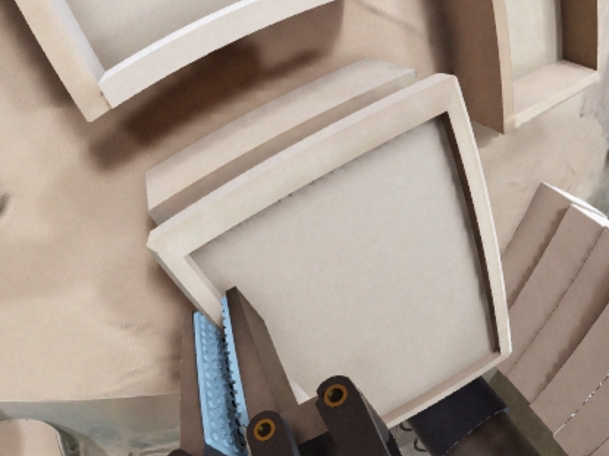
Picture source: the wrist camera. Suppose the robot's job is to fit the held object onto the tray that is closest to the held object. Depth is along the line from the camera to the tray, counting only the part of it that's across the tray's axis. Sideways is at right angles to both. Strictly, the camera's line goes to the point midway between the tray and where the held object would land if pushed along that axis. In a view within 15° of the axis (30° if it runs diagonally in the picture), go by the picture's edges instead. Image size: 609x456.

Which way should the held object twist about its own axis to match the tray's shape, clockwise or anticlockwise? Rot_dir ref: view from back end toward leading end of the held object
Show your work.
Across its leading end, its midline runs from (263, 367) to (486, 240)
Matched to the tray, that would run from (259, 362) to (487, 246)
So it's rolled about 4° anticlockwise
Final answer: Clockwise

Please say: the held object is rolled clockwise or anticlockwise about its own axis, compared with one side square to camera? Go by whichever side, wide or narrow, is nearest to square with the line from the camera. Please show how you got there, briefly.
Across its leading end, its midline runs from (263, 367) to (486, 240)
Square to the camera, that would run from (269, 372) to (484, 232)
So it's rolled about 5° clockwise
Final answer: Clockwise

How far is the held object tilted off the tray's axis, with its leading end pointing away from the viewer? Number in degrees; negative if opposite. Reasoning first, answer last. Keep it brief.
If it were straight, the held object would be seen about 56° from end-on
It's seen about 44° from end-on
Its back end leans 56 - 44 = 12° toward the viewer, so its leading end points away from the viewer
Final answer: +12

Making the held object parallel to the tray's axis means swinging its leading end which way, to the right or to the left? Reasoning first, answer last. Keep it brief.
Leading end at (378, 305)
10 mm back along its center line: (386, 317)
If it were straight, that would be at (389, 318)
The difference has a component of 1.7 px to the left
At about 2.13 px/mm, that's 1.7 / 2.13 = 0.8 mm
Its back end leans asin(0.8 / 10) = 5° that way, so its leading end points to the right
Final answer: Left

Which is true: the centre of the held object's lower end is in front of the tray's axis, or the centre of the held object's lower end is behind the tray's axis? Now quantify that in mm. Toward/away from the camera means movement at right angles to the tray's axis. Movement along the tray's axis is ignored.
1.3 mm in front

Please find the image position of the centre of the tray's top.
(346, 271)

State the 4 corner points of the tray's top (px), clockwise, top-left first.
(146, 211), (417, 68), (448, 301), (299, 395)

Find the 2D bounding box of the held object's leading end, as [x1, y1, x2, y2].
[148, 72, 502, 438]

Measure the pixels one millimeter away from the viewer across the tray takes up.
1.2

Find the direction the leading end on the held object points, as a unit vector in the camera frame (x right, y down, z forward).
[-0.24, -0.49, 0.84]

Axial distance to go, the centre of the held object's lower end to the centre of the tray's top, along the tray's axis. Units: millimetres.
31.2 mm

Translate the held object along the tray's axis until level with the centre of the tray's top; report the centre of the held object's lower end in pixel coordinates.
(347, 268)
